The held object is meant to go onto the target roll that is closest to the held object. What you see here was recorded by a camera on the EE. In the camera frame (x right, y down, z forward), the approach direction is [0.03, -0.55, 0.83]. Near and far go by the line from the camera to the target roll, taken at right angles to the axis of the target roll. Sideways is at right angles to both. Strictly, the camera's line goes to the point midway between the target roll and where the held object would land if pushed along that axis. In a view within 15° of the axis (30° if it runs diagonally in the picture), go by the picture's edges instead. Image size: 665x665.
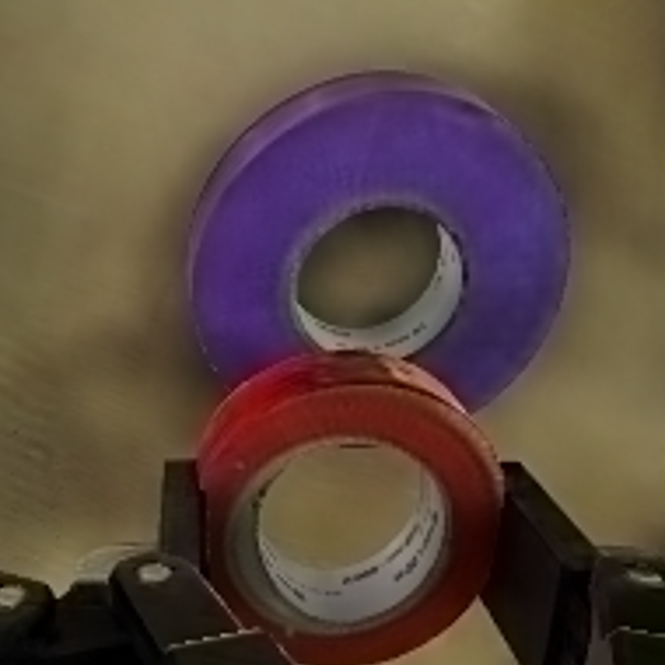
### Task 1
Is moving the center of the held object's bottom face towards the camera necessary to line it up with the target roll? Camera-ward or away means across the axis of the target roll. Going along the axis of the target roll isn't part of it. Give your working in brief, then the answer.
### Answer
Leading end at (332, 490), target roll at (380, 290)
Gap along the axis ≈ 38.7 mm
Pushed straight on, it lands at (308, 387)
Its miss has a component of 68.7 px away from the camera
Scale that way ≈ 4.41 px/mm
Offset = 68.7 / 4.41 = 15.6 mm
Answer: yes
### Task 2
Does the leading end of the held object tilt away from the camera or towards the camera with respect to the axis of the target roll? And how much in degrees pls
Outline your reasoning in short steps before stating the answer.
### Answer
If it were straight, the held object would be seen about 35° from end-on
It's seen about 28° from end-on
Its back end leans 35 - 28 = 7° towards the camera, so its leading end points away from the camera
Answer: 7° away
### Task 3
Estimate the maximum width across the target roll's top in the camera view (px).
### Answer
393
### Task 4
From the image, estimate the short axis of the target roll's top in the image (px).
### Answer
341
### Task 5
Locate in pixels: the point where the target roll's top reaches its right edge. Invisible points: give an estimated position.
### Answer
(573, 221)
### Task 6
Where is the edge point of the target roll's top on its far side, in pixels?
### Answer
(424, 440)
